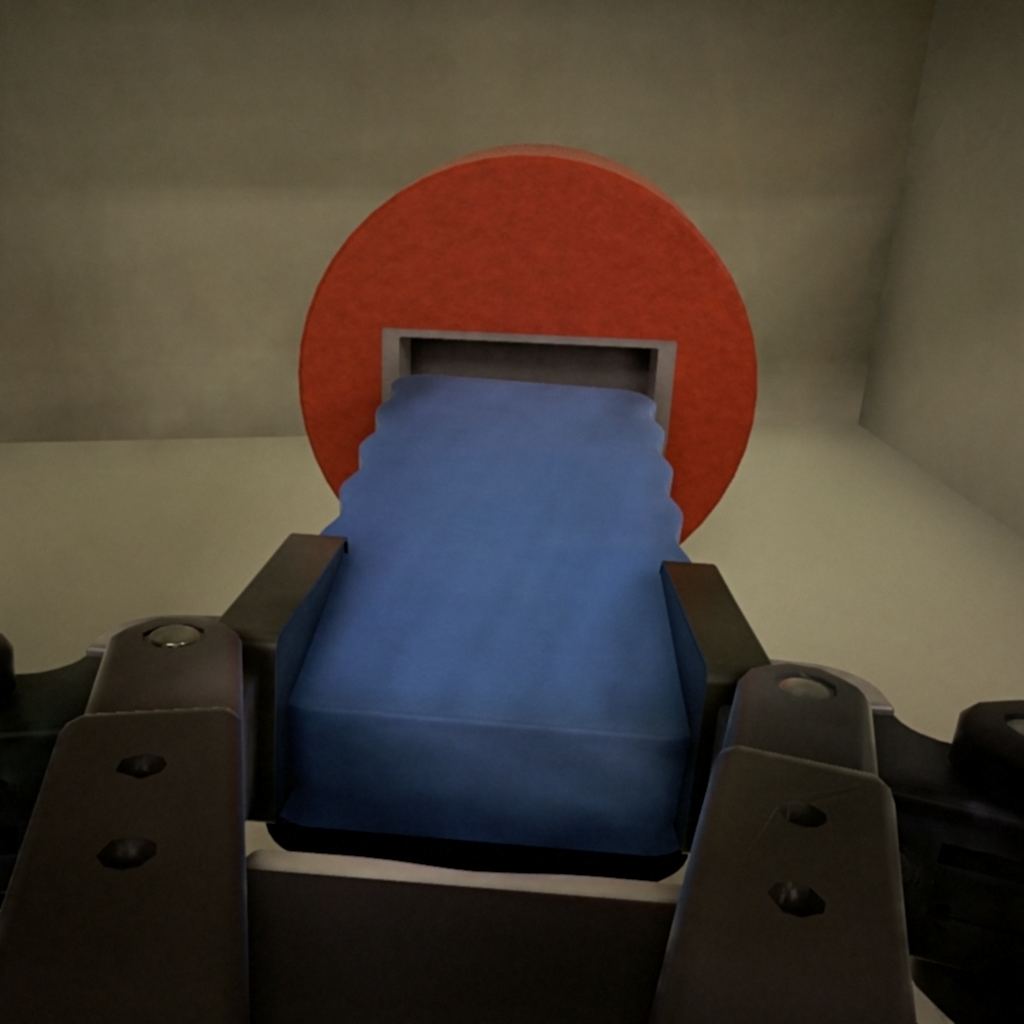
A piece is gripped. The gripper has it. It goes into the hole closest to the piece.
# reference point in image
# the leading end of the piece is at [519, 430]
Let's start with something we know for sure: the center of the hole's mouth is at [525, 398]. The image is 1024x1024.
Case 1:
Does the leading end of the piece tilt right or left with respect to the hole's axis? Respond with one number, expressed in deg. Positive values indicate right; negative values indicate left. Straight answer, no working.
-1

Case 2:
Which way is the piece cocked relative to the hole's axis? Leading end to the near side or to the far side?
near side

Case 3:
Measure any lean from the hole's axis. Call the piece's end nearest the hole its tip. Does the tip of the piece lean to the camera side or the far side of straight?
It leans to the camera side, by 3°.

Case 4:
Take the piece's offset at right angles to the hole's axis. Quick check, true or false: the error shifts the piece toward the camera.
False

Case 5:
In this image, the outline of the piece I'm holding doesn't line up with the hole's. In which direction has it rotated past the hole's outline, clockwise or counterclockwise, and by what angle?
Clockwise, 2°.

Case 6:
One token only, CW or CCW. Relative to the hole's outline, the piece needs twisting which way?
CCW

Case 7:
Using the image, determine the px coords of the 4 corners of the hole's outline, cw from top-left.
[397, 336], [658, 348], [648, 458], [399, 446]

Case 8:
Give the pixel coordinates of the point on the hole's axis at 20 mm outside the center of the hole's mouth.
[520, 429]

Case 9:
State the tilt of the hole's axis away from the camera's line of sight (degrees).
18 degrees

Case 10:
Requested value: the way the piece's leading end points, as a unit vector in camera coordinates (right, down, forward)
[0.05, -0.46, 0.89]

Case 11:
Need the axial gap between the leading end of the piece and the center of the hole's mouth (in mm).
9.0 mm

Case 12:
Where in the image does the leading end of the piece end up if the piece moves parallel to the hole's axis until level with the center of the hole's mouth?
[521, 417]
